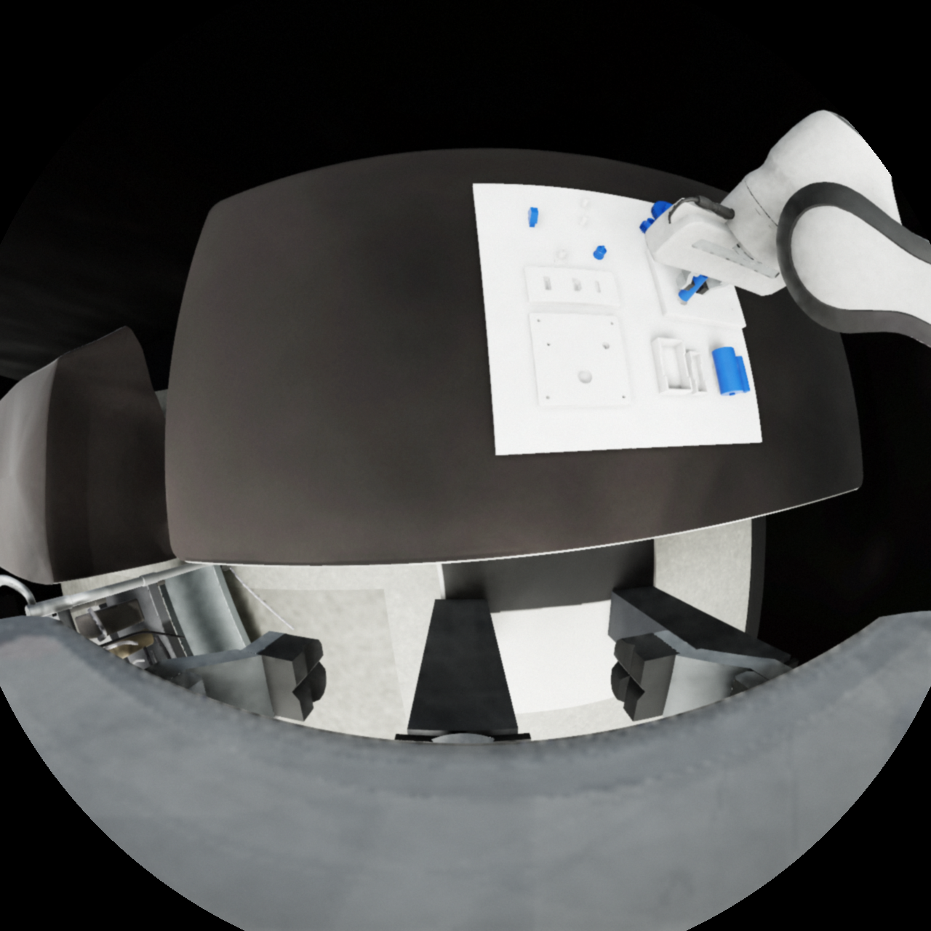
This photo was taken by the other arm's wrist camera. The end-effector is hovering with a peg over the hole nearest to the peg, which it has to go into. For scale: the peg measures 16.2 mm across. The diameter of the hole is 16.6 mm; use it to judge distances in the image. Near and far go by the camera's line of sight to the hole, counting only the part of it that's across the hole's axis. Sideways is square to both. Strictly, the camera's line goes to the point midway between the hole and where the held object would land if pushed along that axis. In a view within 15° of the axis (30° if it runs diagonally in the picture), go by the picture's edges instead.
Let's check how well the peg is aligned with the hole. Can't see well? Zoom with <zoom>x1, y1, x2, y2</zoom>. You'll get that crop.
<zoom>640, 250, 740, 350</zoom>
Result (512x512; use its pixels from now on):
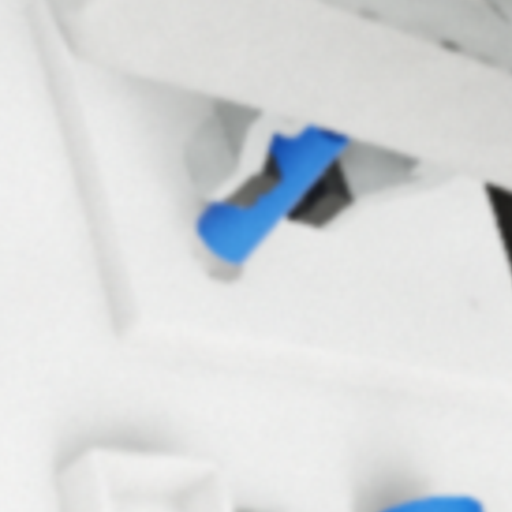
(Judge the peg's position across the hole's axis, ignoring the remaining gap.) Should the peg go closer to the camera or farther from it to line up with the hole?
Farther
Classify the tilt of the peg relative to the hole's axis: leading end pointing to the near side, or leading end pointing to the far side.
near side
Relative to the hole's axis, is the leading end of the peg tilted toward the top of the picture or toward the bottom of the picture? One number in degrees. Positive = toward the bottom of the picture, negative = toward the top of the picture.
7
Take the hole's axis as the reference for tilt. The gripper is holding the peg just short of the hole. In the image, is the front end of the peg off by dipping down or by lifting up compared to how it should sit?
down
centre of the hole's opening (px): [217, 253]
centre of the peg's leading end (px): [221, 240]
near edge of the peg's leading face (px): [208, 249]
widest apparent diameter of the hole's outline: 66 px
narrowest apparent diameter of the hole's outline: 41 px
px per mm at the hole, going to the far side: 2.4
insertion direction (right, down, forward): [-0.02, 0.05, 1.00]
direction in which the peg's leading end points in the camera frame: [-0.08, 0.27, 0.96]
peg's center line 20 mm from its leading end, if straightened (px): [262, 204]
